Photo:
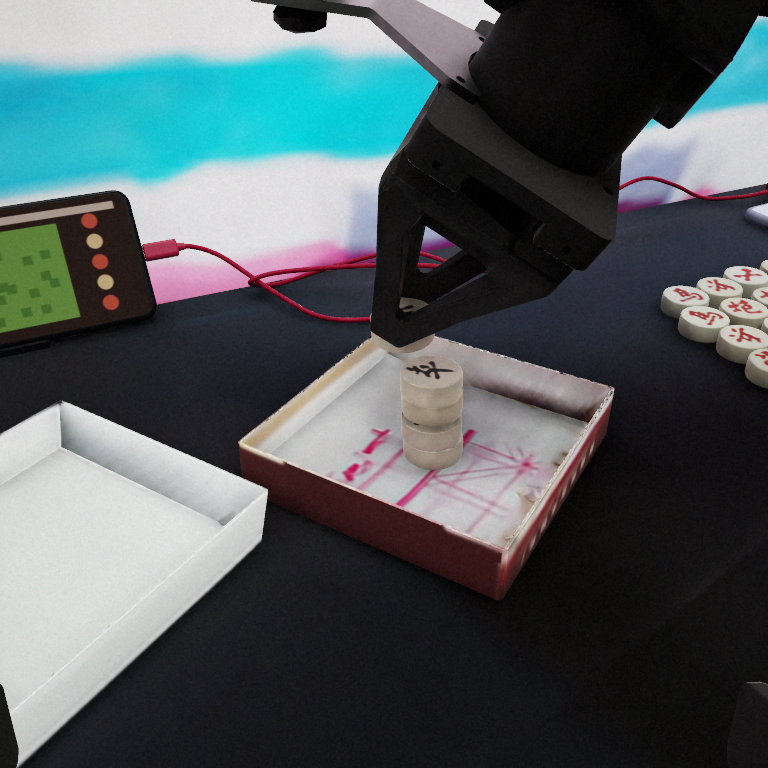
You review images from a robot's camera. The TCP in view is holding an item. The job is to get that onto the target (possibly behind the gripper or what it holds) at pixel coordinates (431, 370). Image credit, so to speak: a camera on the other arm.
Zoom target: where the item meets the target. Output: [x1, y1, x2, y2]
[330, 250, 550, 470]
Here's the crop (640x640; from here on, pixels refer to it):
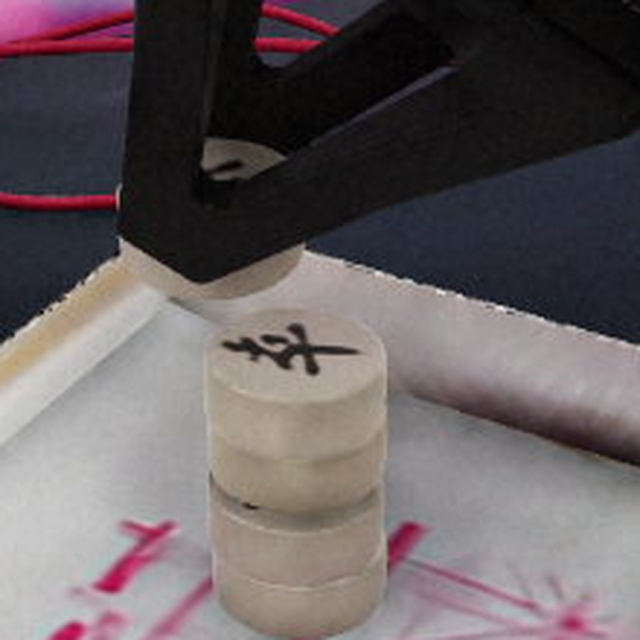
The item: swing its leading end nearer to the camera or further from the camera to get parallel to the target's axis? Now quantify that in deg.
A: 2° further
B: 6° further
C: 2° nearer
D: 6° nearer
D
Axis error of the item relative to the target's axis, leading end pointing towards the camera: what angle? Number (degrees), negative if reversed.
-6
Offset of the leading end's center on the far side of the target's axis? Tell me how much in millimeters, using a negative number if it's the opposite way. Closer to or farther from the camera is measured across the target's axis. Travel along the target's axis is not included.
2.7
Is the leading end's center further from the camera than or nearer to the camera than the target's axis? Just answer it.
further
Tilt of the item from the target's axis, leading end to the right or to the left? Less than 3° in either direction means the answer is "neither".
neither
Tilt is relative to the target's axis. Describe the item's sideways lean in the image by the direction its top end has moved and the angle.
Left, 2°
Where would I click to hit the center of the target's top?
(295, 350)
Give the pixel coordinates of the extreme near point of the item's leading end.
(210, 304)
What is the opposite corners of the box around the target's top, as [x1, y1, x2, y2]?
[204, 303, 386, 400]
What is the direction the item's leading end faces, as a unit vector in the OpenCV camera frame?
[0.04, 0.77, 0.63]
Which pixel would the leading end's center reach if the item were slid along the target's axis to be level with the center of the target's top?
(211, 338)
